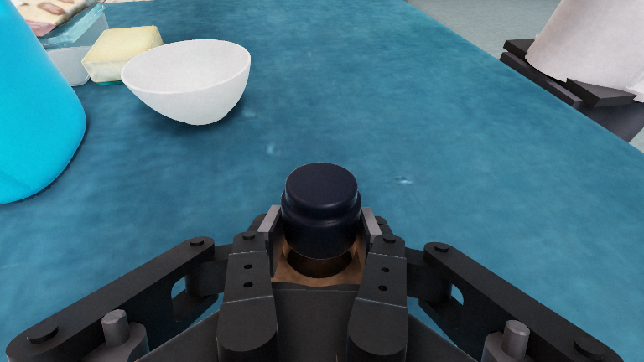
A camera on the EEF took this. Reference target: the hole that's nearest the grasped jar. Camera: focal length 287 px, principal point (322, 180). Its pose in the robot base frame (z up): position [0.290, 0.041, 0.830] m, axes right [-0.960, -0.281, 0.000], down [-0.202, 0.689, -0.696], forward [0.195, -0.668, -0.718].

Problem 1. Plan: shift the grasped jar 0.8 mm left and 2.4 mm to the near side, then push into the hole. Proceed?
Not yet. Swing the grasped jar's top 8° to the near side, pivoting on its bottom. Then make that move, and push it straight in.
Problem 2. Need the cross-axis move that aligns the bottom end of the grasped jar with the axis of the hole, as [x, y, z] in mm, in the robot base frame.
[0.0, 2.5, 0.0]
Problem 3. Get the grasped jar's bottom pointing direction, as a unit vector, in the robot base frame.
[-0.02, 0.13, -0.99]
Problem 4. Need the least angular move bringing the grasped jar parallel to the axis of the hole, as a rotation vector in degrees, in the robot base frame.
[-8, -1, 0]
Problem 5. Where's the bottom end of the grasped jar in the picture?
(320, 230)
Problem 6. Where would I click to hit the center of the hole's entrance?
(319, 243)
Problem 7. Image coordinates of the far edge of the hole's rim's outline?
(319, 215)
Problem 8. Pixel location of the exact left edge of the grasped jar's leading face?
(284, 230)
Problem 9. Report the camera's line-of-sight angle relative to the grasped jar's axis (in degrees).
42°
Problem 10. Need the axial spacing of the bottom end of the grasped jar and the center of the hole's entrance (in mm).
9.4 mm
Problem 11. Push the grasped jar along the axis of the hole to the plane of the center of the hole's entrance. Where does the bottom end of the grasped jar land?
(320, 240)
